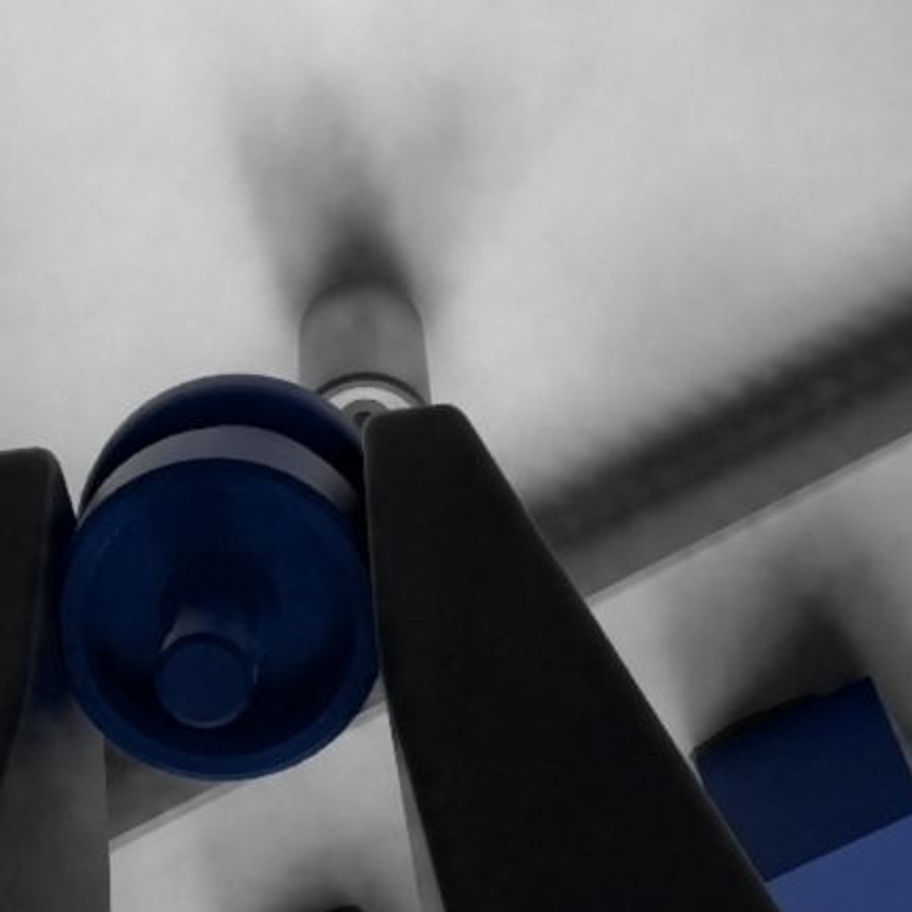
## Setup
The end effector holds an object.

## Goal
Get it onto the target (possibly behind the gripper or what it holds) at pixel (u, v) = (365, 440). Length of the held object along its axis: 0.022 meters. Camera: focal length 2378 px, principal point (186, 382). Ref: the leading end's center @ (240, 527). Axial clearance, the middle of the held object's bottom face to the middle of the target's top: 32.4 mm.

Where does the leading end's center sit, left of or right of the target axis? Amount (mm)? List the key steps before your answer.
Leading end at (240, 527), target at (365, 440)
Gap along the axis ≈ 32.4 mm
Pushed straight on, it lands at (257, 281)
Its miss has a component of 109.5 px left
Scale that way ≈ 17.01 px/mm
Offset = 109.5 / 17.01 = 6.4 mm
=> 6.4 mm left
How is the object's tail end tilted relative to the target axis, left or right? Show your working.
Leading end at (240, 527)
20 mm back along its center line: (208, 663)
If it were straight, that would be at (224, 759)
The difference has a component of 15.7 px left
At about 26.59 px/mm, that's 15.7 / 26.59 = 0.6 mm
Its tail end leans asin(0.6 / 20) = 2° that way, so its leading end points right
=> Left
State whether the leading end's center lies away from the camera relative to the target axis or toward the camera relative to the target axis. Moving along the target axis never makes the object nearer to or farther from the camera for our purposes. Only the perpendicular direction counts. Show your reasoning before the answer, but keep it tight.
Leading end at (240, 527), target at (365, 440)
Gap along the axis ≈ 32.4 mm
Pushed straight on, it lands at (257, 281)
Its miss has a component of 158.3 px toward the camera
Scale that way ≈ 15.74 px/mm
Offset = 158.3 / 15.74 = 10.1 mm
=> Toward
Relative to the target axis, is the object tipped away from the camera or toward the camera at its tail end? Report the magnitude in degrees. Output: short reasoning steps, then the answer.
If it were straight, the object would be seen about 26° from end-on
It's seen about 15° from end-on
Its tail end leans 26 - 15 = 11° toward the camera, so its leading end points away from the camera
=> 11° toward
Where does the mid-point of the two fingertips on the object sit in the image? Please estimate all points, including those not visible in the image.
(204, 506)
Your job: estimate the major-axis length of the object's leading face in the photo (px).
318
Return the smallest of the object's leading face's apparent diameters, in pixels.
306
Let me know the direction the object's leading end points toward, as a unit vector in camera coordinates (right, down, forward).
[0.08, -0.19, 0.98]
